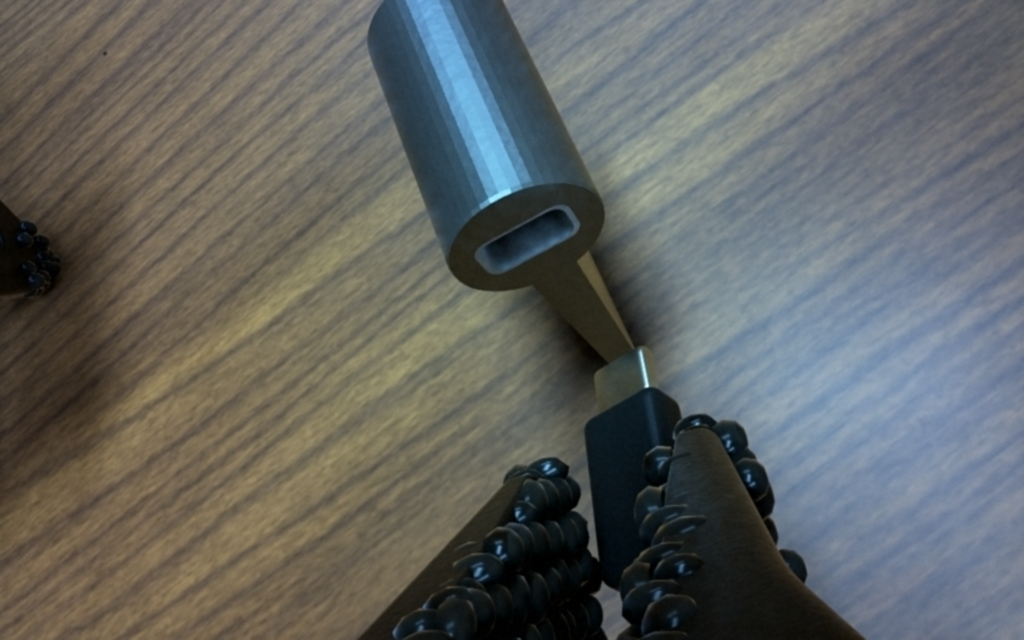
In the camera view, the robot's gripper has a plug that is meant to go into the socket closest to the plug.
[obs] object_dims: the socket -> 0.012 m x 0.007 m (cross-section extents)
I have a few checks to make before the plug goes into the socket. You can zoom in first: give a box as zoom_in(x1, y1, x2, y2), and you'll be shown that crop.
zoom_in(400, 130, 800, 530)
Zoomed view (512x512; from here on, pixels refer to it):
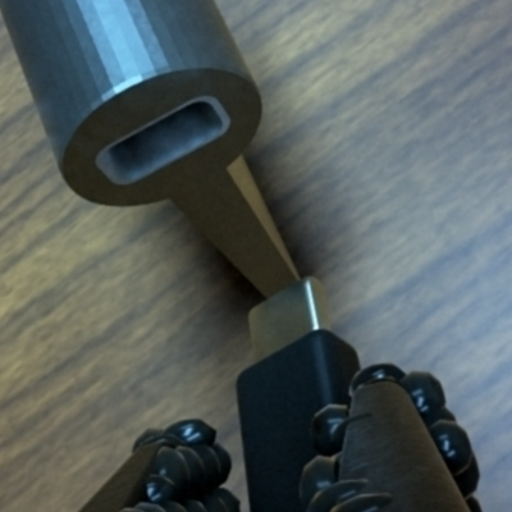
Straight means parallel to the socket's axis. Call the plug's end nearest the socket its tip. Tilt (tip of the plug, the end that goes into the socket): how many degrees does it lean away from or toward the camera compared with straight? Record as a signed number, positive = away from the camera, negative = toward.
14°
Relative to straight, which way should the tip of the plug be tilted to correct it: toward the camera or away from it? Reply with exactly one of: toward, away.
toward
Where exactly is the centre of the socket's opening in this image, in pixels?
[163, 141]
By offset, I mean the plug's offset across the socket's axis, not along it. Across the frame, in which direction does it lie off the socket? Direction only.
right
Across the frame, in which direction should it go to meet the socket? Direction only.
left
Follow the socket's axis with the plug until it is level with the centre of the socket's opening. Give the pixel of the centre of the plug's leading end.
[218, 151]
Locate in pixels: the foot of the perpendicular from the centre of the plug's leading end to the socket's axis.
[227, 289]
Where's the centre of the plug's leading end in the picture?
[283, 294]
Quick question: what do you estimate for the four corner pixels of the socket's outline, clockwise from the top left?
[96, 154], [205, 95], [228, 129], [124, 184]
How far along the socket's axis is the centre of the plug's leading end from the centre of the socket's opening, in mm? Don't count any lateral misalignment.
17.8 mm
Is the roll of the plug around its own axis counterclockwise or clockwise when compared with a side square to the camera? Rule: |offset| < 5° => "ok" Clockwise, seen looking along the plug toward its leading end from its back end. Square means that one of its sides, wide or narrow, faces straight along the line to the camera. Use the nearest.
Counterclockwise
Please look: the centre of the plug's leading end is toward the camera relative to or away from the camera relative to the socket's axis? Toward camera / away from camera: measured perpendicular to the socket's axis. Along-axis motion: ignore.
Away
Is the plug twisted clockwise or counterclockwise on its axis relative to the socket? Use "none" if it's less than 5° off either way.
Counterclockwise
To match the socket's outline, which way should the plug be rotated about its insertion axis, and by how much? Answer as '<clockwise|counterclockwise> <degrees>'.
clockwise 18
